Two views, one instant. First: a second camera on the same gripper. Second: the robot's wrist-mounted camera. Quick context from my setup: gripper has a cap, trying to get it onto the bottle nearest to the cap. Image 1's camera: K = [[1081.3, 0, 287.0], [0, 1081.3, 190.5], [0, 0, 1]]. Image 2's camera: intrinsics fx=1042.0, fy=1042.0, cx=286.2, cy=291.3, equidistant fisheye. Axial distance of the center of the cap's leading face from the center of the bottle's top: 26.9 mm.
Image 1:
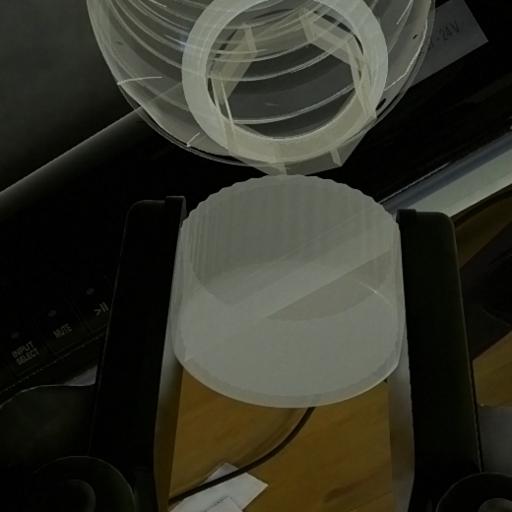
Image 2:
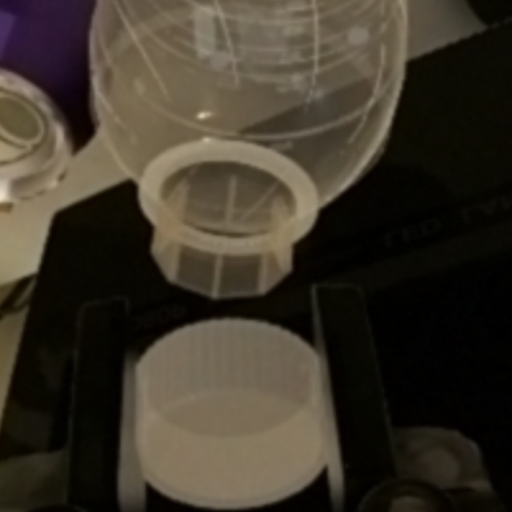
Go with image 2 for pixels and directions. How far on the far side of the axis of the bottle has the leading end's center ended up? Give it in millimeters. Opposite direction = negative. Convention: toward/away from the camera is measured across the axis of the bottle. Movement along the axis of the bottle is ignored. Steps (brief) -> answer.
Image 2: leading end at (228, 385), bottle at (221, 261)
Image 1: leading end at (290, 256), bottle at (296, 109)
Let g be the gap along the axis, d the offset away from image 2's camera, and s the offset to the right in image 2
s ≈ 3.4 mm
In image 2 it looks 18.3 mm out along the axis: 0.83 g + 0.56 d - 0.01 s = 18.3
In image 1 it looks 17.5 mm out along the axis: 0.48 g - 0.81 d - 0.35 s = 17.5
Solving: g = 26.9 mm, d = -7.1 mm
Final answer: -7.1
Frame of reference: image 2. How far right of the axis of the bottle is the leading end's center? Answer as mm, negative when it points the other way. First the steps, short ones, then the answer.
Leading end at (228, 385), bottle at (221, 261)
Gap along the axis ≈ 26.9 mm
Pushed straight on, it lands at (244, 239)
Its miss has a component of 20.4 px right
Scale that way ≈ 5.97 px/mm
Offset = 20.4 / 5.97 = 3.4 mm
Final answer: +3.4
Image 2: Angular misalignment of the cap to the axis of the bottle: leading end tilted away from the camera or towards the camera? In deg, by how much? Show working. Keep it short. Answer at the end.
If it were straight, the cap would be seen about 63° from end-on
It's seen about 49° from end-on
Its tail end leans 63 - 49 = 14° towards the camera, so its leading end points away from the camera
Final answer: Away, 14 degrees
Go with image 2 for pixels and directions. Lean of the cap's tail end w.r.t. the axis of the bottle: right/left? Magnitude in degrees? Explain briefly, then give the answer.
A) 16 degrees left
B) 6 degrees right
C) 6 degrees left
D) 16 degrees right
Leading end at (228, 385)
10 mm back along its center line: (231, 437)
If it were straight, that would be at (222, 445)
The difference has a component of 7.5 px right
At about 6.88 px/mm, that's 7.5 / 6.88 = 1.1 mm
Its tail end leans asin(1.1 / 10) = 6° that way, so its leading end points left
Final answer: B
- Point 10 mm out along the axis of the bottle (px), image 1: (306, 143)
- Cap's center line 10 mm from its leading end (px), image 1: (289, 319)
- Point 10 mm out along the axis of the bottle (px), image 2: (215, 311)
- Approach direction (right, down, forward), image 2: [0.07, -0.84, 0.54]
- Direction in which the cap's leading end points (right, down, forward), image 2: [-0.07, -0.69, 0.72]
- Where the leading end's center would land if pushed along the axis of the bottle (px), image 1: (266, 151)
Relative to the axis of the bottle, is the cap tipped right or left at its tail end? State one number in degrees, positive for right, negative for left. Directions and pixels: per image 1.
-11
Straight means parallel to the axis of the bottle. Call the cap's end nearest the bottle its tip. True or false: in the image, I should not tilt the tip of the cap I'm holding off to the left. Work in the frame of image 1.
False
